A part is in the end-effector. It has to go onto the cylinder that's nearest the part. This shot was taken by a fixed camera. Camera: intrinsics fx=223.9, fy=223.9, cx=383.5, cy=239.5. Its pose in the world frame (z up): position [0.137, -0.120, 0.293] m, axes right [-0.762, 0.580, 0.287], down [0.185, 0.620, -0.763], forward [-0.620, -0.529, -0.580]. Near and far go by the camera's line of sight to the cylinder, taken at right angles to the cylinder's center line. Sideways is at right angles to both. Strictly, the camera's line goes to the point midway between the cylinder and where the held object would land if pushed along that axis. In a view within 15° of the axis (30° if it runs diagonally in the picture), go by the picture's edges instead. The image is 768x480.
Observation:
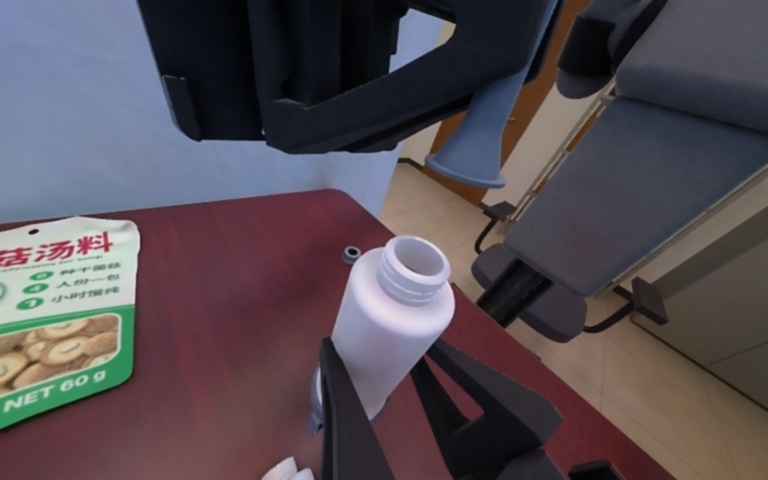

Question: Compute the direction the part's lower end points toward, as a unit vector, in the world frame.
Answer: [-0.04, 0.08, -1.00]

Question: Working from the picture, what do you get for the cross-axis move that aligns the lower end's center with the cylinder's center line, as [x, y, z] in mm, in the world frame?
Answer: [0.5, 0.2, 0.0]

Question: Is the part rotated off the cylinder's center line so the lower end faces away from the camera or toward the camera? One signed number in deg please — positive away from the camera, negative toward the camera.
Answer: 0

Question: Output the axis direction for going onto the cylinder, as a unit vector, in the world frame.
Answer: [0.00, 0.00, -1.00]

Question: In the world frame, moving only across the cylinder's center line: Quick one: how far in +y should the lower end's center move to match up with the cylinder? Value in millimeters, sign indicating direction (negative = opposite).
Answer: 0.2

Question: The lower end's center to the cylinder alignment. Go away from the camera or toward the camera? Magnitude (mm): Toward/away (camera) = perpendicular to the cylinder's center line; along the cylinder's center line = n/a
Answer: 0.6 mm toward
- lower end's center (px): (463, 171)
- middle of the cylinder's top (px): (419, 255)
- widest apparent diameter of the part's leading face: 84 px
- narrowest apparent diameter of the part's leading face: 19 px
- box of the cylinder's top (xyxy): [386, 233, 451, 282]
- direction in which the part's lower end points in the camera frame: [-0.21, 0.80, 0.56]
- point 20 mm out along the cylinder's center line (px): (443, 208)
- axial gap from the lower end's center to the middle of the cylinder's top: 32.1 mm
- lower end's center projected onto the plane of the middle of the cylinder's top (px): (419, 254)
